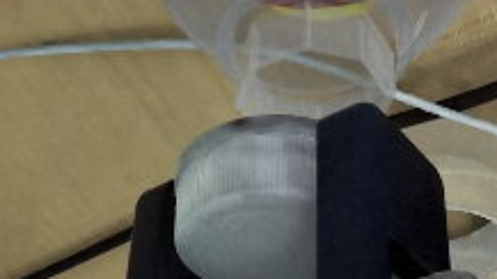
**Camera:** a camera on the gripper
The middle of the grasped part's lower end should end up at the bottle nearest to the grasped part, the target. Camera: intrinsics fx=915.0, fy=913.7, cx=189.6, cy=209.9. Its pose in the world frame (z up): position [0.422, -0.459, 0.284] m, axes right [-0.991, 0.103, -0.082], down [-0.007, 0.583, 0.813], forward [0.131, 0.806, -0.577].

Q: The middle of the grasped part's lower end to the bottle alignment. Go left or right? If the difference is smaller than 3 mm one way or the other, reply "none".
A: Right
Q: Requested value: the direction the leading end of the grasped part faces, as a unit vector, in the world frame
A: [0.01, -0.02, -1.00]
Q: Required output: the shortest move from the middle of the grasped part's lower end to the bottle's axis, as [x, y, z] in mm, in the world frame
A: [-5.2, -3.0, 0.0]
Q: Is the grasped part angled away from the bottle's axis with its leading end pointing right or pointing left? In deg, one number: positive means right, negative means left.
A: -1
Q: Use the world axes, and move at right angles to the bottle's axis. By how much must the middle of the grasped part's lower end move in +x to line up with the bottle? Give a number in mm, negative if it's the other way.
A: -5.2
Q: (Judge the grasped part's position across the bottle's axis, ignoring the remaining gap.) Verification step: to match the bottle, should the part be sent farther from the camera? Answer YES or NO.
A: NO
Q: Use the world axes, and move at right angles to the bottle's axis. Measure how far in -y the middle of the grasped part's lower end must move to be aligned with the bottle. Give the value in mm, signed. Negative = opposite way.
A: 3.0
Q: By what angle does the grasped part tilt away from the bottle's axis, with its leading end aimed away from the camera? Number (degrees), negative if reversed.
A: -1
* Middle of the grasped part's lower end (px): (276, 179)
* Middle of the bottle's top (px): (313, 100)
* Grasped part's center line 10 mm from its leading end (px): (275, 237)
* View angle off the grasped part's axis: 53 deg
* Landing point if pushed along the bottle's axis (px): (278, 114)
